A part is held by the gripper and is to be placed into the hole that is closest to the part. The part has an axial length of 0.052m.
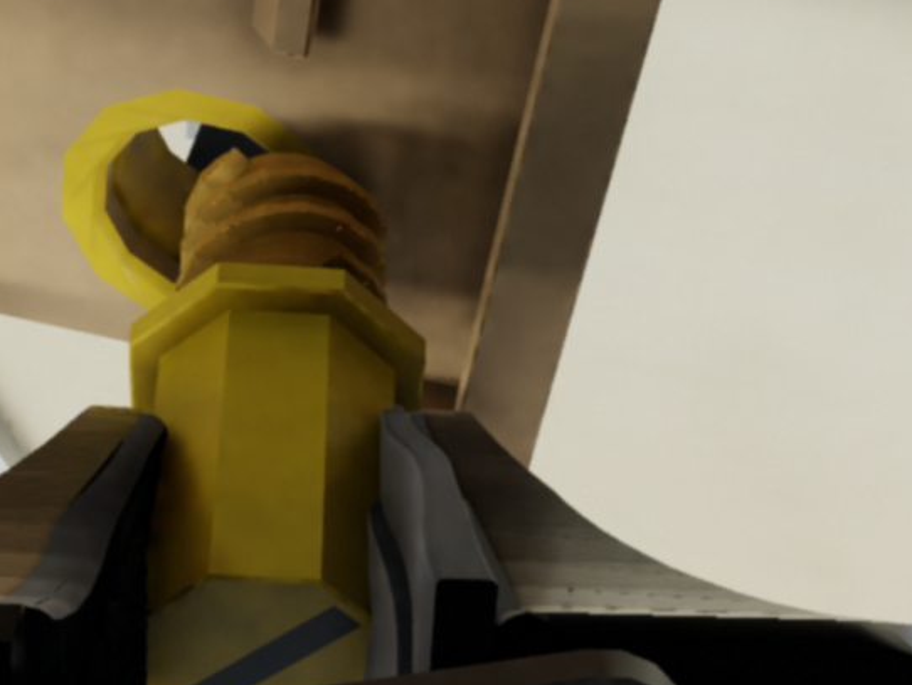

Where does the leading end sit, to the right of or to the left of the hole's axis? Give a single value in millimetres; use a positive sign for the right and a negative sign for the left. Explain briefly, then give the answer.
Leading end at (286, 213), hole at (204, 216)
Gap along the axis ≈ 3.7 mm
Pushed straight in, it lands at (294, 189)
Its miss has a component of 76.3 px to the right
Scale that way ≈ 10.87 px/mm
Offset = 76.3 / 10.87 = 7.0 mm
So: 7.0
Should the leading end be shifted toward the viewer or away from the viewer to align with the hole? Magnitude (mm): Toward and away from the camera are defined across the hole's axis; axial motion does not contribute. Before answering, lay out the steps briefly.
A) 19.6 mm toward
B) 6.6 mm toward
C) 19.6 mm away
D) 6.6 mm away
Leading end at (286, 213), hole at (204, 216)
Gap along the axis ≈ 3.7 mm
Pushed straight in, it lands at (294, 189)
Its miss has a component of 56.1 px toward the viewer
Scale that way ≈ 8.48 px/mm
Offset = 56.1 / 8.48 = 6.6 mm
So: D
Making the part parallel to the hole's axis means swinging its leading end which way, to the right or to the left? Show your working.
Leading end at (286, 213)
50 mm back along its center line: (262, 641)
If it were straight, that would be at (157, 619)
The difference has a component of 107.2 px to the right
At about 13.6 px/mm, that's 107.2 / 13.6 = 7.9 mm
Its back end leans asin(7.9 / 50) = 9° that way, so its leading end points to the left
So: right
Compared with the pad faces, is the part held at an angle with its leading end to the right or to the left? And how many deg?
right, 1°
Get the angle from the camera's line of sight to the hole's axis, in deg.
39°
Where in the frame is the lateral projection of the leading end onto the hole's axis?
(195, 240)
